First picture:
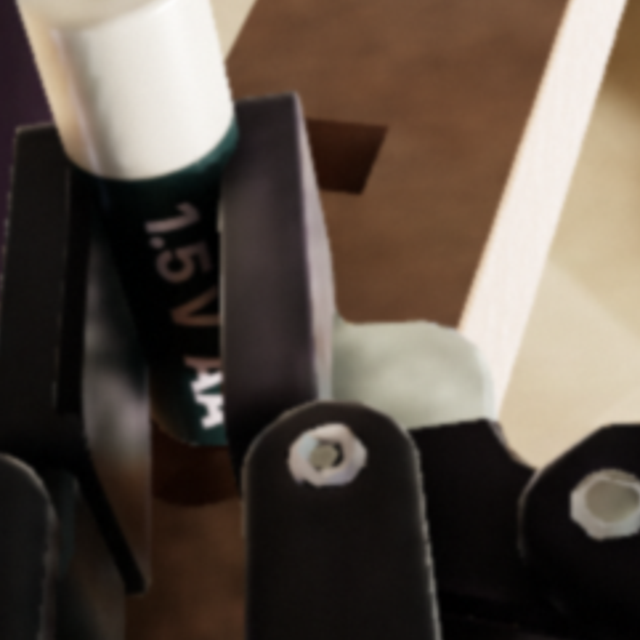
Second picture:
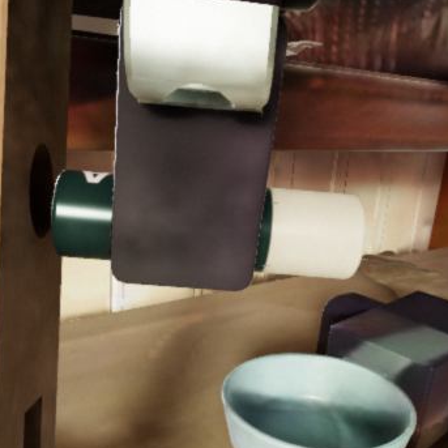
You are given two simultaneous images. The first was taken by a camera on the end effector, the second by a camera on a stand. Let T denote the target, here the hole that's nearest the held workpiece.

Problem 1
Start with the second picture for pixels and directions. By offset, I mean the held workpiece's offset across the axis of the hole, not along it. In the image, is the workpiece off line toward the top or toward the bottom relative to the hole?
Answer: Toward the bottom

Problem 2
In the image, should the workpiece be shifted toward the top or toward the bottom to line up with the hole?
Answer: Toward the top

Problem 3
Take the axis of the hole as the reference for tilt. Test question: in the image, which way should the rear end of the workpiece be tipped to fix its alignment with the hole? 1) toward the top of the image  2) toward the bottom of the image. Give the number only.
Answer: 1

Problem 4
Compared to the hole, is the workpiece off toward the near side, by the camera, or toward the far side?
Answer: Toward the near side, 1.5 mm.
